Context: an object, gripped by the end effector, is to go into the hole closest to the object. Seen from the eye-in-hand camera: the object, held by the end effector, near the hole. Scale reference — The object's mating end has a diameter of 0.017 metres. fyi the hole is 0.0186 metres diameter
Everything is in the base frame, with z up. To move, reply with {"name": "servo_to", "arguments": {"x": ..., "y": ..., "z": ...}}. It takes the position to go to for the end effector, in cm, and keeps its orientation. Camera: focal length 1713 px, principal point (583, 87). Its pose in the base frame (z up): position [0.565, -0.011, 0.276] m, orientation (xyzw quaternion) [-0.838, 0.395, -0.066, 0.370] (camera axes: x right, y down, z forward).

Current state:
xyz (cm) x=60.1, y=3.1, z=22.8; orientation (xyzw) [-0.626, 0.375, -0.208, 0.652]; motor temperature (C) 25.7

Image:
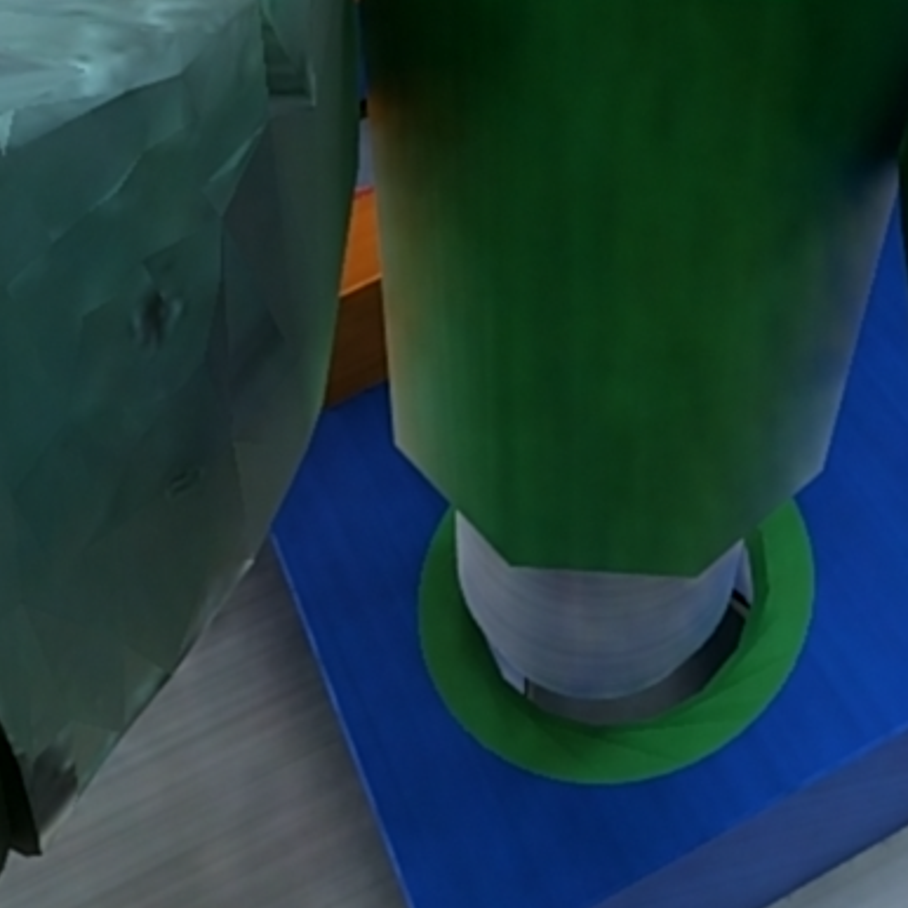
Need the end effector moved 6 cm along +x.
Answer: {"name": "servo_to", "arguments": {"x": 66.1, "y": 3.1, "z": 22.8}}

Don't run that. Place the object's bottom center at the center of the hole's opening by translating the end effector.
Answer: {"name": "servo_to", "arguments": {"x": 60.4, "y": 3.3, "z": 22.2}}
